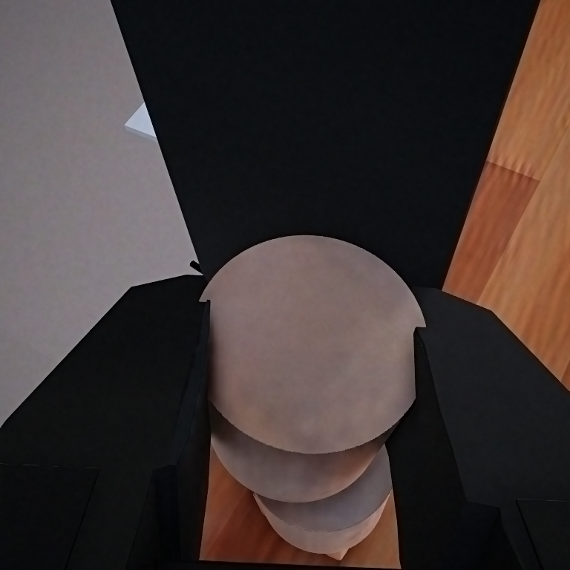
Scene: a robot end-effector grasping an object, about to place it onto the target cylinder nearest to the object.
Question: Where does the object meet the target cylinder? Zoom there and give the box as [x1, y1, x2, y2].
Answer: [200, 240, 530, 570]
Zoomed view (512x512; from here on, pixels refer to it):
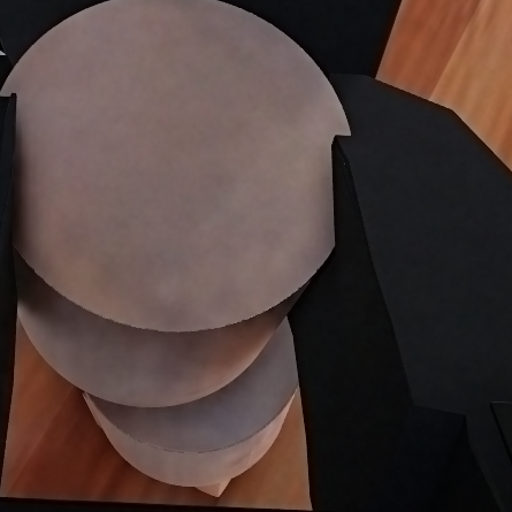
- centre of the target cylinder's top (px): (188,327)
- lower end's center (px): (148,265)
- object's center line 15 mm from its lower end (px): (158,214)
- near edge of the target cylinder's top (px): (200,454)
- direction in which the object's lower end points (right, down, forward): [-0.05, 0.48, 0.87]
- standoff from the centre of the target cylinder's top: 20.8 mm
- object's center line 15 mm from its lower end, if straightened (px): (140,211)
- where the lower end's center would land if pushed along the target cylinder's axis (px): (155,320)

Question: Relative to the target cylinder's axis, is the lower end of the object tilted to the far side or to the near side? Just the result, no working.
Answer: far side

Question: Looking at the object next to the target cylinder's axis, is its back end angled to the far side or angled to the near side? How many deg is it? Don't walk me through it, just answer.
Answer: 2° to the near side

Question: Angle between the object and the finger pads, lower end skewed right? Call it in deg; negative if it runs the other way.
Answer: 0

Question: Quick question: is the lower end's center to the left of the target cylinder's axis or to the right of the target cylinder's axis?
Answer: left

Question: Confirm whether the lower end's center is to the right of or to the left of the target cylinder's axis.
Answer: left

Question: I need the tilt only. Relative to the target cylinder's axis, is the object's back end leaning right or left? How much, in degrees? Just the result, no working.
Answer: 6° right

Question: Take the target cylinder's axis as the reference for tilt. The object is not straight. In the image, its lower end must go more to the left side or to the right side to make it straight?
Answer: right

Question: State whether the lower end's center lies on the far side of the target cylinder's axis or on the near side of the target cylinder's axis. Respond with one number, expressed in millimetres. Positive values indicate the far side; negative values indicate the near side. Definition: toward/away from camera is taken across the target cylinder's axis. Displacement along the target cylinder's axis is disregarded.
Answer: 1.2
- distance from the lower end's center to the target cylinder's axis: 4.1 mm
